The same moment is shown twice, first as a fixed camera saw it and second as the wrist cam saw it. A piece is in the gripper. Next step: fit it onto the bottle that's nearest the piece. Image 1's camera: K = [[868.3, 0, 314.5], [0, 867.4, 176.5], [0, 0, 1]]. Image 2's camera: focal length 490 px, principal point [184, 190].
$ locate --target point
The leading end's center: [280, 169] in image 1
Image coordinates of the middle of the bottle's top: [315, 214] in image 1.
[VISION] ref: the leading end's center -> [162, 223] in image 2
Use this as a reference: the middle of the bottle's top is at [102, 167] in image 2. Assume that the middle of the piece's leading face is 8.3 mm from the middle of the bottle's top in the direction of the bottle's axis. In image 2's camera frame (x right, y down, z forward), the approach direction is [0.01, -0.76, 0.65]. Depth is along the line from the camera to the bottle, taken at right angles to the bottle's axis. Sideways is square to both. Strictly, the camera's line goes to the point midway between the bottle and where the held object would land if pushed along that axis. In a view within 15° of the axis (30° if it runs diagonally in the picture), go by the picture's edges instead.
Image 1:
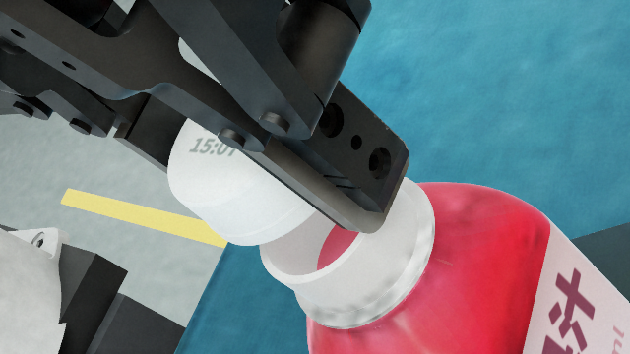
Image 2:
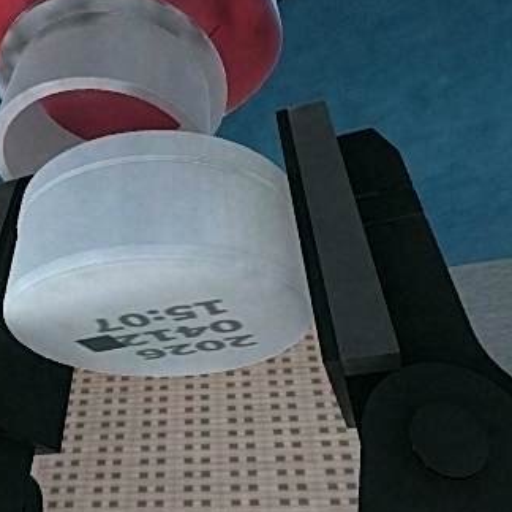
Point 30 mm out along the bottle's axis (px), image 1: [225, 145]
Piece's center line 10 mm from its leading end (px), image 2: [161, 284]
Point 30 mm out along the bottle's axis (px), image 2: [71, 357]
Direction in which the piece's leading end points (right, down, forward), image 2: [-0.02, -0.80, 0.60]
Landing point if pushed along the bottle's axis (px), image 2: [164, 181]
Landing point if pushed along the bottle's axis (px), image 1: [303, 187]

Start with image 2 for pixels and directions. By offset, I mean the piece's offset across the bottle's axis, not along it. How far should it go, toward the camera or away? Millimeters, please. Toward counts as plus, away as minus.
+1.6 mm

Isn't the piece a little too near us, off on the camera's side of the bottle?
No

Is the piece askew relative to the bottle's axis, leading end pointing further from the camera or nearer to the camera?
Nearer

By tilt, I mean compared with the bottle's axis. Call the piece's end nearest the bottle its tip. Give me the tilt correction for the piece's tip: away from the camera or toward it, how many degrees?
Away from the camera, 3°

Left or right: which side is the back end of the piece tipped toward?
Right

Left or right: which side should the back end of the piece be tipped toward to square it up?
Left
